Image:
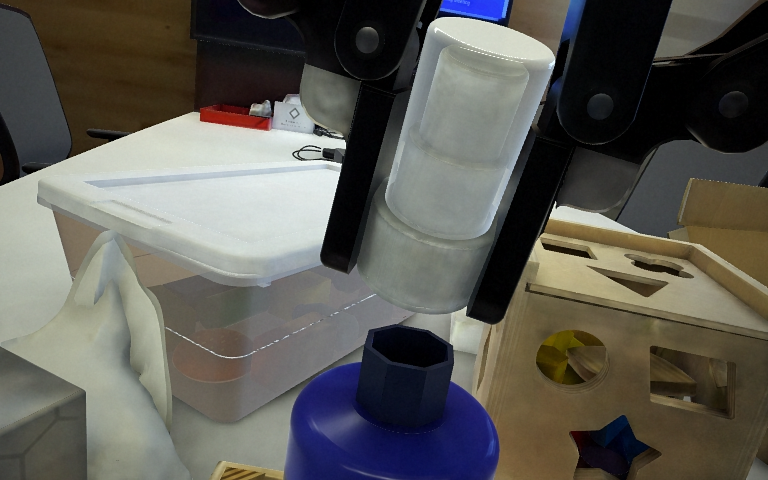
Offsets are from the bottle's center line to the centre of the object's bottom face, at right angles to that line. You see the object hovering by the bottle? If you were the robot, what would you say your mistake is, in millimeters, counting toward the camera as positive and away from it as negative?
+1 mm
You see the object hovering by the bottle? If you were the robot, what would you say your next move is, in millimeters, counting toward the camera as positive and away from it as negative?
-1 mm
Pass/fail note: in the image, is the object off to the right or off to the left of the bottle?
Off to the left
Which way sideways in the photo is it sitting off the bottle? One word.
left
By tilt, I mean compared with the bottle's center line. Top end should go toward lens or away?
away
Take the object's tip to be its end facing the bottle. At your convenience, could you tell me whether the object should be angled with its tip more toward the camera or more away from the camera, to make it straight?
Toward
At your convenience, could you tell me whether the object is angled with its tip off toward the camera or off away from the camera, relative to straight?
Away
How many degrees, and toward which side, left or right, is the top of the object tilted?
6.2 degrees, right
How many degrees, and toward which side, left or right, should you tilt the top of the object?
6.2 degrees, left
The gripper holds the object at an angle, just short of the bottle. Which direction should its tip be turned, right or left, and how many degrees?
Right, 6.2 degrees
